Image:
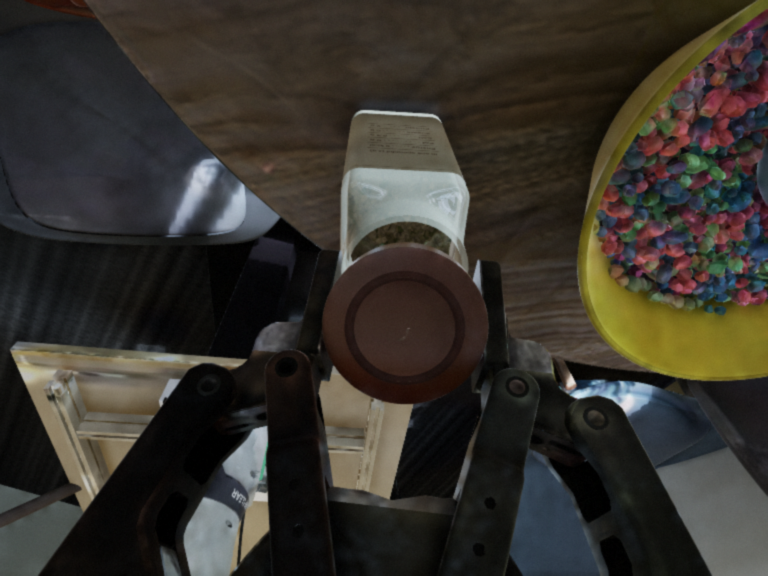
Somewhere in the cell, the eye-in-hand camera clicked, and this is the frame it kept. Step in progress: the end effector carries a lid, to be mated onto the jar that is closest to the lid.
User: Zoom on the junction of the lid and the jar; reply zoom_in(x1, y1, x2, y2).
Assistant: zoom_in(260, 130, 520, 390)
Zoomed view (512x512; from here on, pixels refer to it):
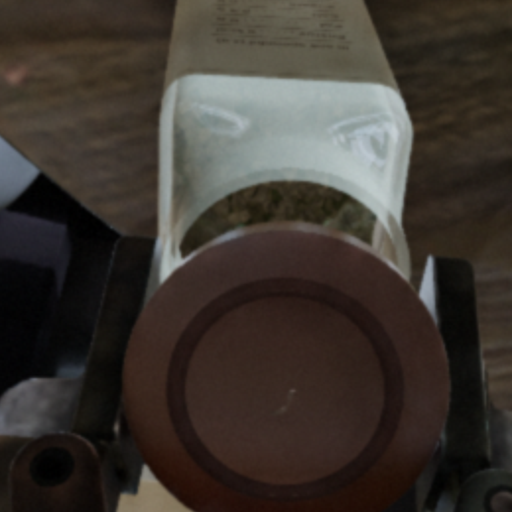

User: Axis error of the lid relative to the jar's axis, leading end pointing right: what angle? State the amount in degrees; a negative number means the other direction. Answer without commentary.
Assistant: +2

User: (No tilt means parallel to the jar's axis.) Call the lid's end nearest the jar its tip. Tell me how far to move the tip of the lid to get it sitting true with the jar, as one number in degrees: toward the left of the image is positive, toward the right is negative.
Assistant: 2°

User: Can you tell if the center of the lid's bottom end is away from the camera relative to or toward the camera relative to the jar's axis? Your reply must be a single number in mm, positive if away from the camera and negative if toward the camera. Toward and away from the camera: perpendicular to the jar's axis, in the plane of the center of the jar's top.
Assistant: +8

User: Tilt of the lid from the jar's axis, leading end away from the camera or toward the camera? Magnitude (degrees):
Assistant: away, 23 deg

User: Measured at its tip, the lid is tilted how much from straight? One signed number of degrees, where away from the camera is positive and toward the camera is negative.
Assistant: +23°

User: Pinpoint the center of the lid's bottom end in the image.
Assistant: (285, 367)

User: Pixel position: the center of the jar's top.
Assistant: (285, 280)

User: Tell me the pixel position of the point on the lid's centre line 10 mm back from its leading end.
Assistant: (284, 388)

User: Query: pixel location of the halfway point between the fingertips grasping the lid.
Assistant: (293, 274)

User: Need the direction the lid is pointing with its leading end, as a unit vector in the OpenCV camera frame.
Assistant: [0.06, -0.22, 0.97]

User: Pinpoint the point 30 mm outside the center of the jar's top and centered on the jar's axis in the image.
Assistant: (297, 412)

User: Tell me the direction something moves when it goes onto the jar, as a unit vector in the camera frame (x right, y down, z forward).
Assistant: [-0.01, -0.58, 0.81]

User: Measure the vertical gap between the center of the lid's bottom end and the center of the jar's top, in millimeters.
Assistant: 11 mm

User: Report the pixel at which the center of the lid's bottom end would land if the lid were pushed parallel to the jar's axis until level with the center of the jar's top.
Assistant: (281, 322)

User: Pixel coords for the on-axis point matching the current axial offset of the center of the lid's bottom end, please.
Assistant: (289, 324)

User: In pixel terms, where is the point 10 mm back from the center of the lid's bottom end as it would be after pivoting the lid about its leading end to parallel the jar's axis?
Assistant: (289, 413)
